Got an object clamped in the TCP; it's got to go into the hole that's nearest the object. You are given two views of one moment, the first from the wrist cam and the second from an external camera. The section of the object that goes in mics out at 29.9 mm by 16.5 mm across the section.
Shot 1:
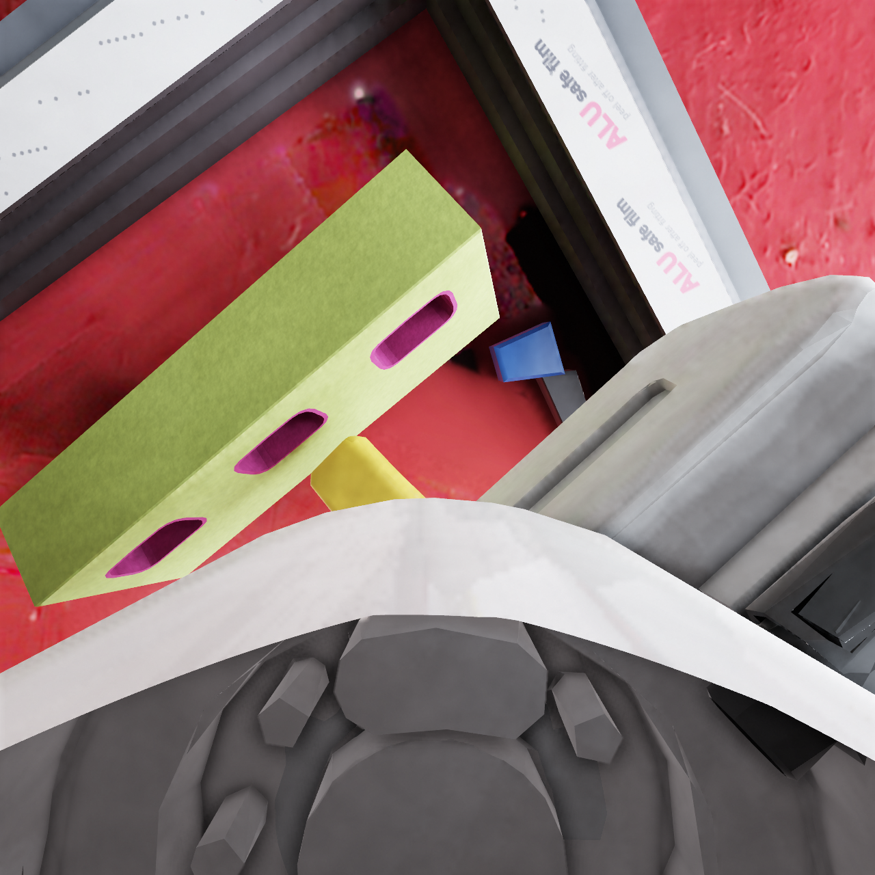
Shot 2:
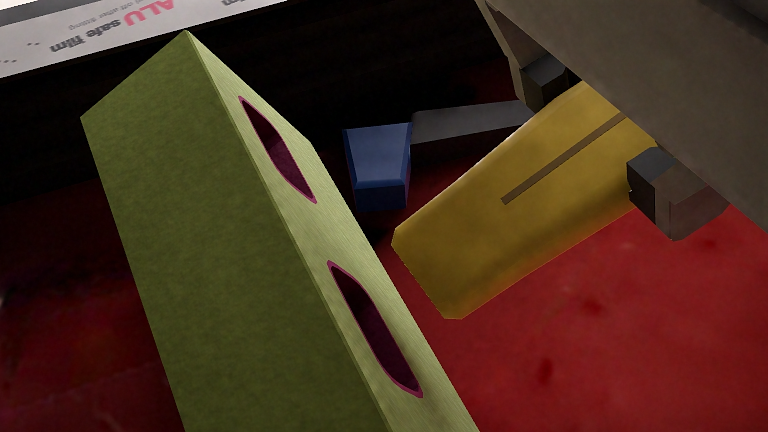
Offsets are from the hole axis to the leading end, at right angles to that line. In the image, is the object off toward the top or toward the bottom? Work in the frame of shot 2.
Top
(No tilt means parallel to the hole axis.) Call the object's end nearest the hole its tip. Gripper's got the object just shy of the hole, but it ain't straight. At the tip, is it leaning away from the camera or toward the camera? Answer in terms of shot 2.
Toward
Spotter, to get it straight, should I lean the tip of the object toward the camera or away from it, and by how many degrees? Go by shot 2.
Away from the camera, 9.4°
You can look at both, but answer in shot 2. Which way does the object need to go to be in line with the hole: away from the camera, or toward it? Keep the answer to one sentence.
It needs to go toward the camera.
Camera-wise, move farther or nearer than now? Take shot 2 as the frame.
Nearer
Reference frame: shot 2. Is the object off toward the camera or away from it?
away
